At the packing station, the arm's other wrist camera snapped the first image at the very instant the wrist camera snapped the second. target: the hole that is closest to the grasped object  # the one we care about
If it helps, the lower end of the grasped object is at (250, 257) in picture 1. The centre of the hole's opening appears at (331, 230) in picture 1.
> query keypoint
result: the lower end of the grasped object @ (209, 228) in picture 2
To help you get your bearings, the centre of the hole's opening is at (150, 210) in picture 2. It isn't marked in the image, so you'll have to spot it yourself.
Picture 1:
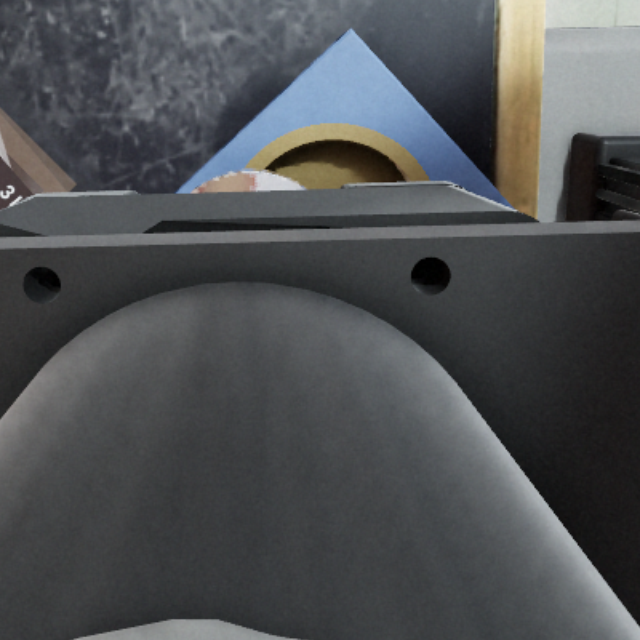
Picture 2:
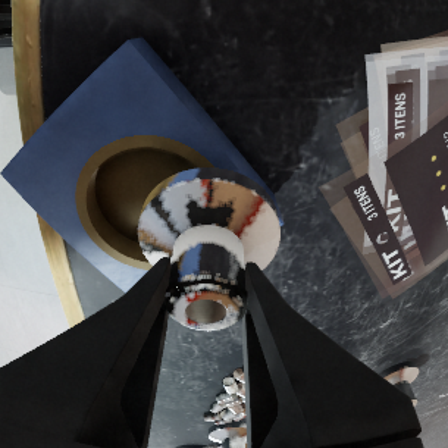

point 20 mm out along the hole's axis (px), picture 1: (337, 246)
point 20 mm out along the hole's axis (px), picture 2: (143, 235)
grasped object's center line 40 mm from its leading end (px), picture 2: (206, 305)
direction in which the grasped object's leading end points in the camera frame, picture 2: [0.02, -0.44, 0.90]
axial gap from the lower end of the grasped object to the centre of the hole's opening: 18 mm
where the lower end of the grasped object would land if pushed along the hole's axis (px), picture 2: (209, 206)
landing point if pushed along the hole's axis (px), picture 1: (252, 242)
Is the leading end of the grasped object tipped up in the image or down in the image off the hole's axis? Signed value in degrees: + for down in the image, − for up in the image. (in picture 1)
5
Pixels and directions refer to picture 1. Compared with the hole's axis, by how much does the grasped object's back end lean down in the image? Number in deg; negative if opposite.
-5
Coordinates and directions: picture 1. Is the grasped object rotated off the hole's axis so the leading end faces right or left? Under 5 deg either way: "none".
none
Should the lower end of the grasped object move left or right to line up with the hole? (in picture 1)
right
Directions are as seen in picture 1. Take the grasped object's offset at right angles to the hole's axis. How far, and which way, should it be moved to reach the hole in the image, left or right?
27 mm right
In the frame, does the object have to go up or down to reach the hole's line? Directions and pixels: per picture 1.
It has to go up in the frame.
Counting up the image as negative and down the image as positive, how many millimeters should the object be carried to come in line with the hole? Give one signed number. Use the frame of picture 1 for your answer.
-5 mm
